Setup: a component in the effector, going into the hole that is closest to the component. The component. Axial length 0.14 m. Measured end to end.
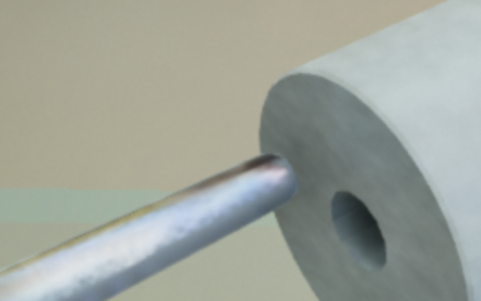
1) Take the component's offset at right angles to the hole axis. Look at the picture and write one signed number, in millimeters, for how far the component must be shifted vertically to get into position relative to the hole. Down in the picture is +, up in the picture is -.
+11 mm
